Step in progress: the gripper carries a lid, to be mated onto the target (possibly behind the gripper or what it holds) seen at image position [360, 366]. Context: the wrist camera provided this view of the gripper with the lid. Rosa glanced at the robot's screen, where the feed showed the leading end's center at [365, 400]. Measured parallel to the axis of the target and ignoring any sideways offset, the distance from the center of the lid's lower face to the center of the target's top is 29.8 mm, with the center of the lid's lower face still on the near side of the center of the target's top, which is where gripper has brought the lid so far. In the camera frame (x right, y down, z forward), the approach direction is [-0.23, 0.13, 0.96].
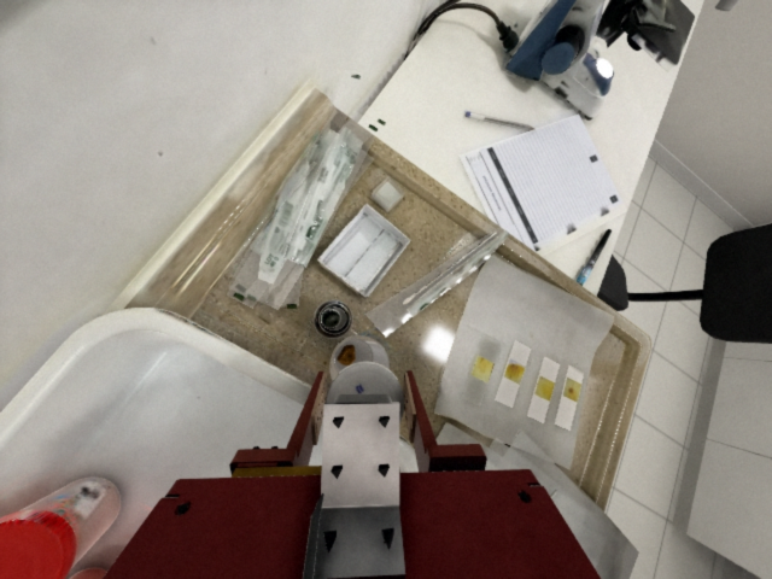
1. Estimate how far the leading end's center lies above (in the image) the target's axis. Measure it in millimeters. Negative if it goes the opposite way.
-19
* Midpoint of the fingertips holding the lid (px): [365, 385]
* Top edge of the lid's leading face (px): [365, 361]
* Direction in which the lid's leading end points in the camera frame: [-0.06, 0.12, 0.99]
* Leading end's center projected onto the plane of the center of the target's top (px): [359, 389]
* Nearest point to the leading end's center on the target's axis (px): [366, 373]
